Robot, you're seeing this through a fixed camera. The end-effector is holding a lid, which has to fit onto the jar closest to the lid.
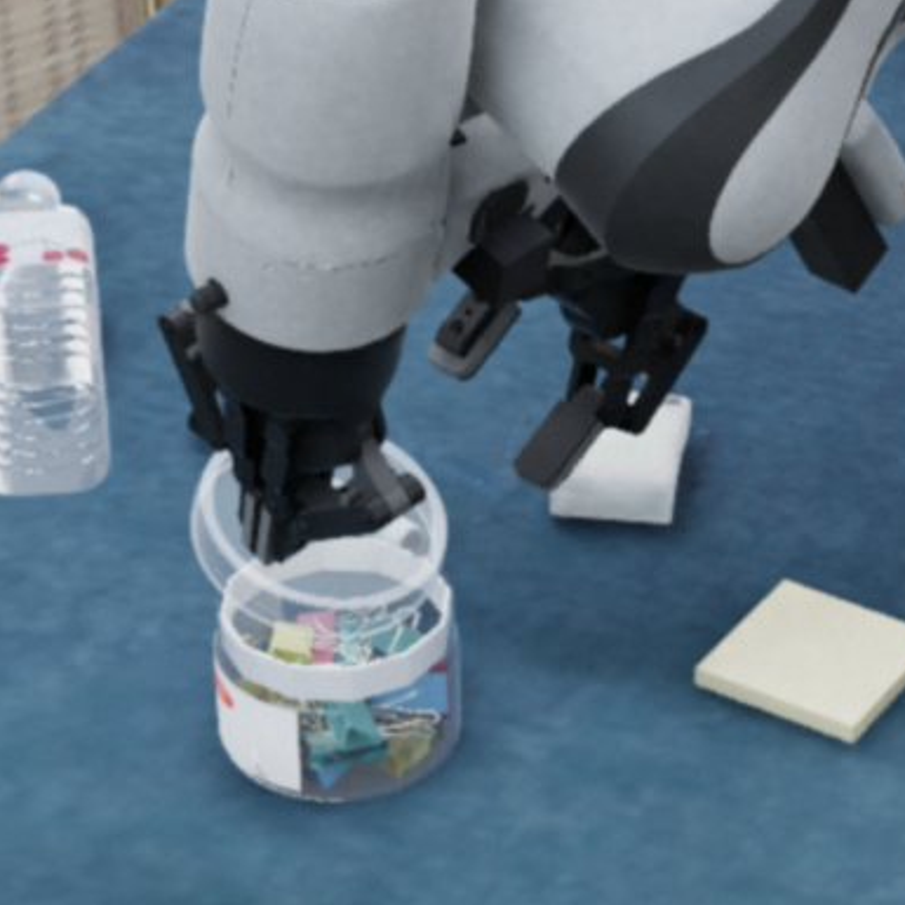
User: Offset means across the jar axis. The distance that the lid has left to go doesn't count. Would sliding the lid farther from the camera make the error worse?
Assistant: Yes
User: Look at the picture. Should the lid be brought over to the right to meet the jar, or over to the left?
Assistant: right
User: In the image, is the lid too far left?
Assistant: Yes
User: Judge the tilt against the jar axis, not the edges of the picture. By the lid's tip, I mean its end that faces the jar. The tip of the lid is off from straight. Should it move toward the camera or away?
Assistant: toward
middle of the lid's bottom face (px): (315, 540)
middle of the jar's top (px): (335, 601)
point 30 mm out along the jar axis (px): (332, 540)
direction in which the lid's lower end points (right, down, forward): [-0.28, 0.62, 0.73]
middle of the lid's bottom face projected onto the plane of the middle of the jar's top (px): (317, 588)
